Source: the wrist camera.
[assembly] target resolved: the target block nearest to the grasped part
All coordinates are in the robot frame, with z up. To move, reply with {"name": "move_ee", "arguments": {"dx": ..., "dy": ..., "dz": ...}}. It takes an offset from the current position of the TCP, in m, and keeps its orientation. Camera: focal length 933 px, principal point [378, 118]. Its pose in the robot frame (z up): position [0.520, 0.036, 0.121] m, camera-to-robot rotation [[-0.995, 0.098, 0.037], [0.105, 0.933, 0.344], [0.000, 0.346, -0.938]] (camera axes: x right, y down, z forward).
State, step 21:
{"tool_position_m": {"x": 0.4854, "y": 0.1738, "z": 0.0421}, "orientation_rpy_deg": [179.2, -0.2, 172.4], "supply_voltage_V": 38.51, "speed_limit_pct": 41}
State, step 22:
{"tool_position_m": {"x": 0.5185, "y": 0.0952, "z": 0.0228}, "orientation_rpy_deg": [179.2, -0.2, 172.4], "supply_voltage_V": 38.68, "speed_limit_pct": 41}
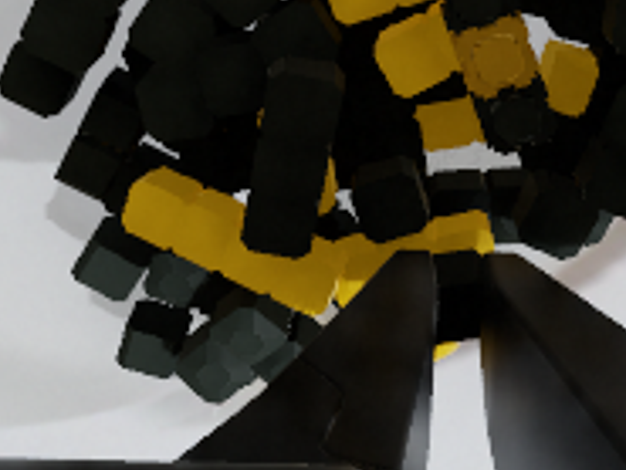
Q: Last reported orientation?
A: [179.2, -0.2, 172.4]

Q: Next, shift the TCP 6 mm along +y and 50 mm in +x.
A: {"name": "move_ee", "arguments": {"dx": 0.0500, "dy": 0.0060, "dz": 0.0000}}

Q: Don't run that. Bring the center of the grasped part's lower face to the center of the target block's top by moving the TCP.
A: {"name": "move_ee", "arguments": {"dx": 0.0047, "dy": 0.0005, "dz": -0.0033}}
